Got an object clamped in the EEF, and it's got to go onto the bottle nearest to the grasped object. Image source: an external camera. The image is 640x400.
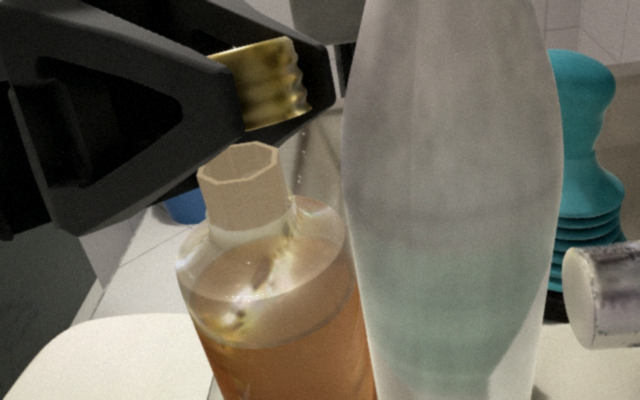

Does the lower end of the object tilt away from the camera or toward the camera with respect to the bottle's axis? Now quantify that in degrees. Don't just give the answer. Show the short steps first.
Lower end at [260, 121]
10 mm back along its center line: [249, 81]
If it were straight, that would be at [251, 83]
The difference has a component of 4.5 px away from the camera
At about 1.48 px/mm, that's 4.5 / 1.48 = 3.0 mm
Its top leans asin(3.0 / 10) = 17° that way, so its lower end points toward the camera
Answer: 17° toward
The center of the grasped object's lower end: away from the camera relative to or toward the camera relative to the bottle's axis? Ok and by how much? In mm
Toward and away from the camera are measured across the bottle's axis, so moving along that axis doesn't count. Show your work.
Lower end at [260, 121], bottle at [238, 161]
Gap along the axis ≈ 6.9 mm
Pushed straight on, it lands at [266, 145]
Its miss has a component of 8.9 px away from the camera
Scale that way ≈ 1.83 px/mm
Offset = 8.9 / 1.83 = 4.9 mm
Answer: 4.9 mm away
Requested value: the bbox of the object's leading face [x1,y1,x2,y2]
[208, 106, 311, 136]
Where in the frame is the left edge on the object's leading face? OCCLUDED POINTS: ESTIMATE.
[208, 135]
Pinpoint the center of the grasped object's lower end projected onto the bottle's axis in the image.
[231, 136]
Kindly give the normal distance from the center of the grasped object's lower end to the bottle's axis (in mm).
9.1
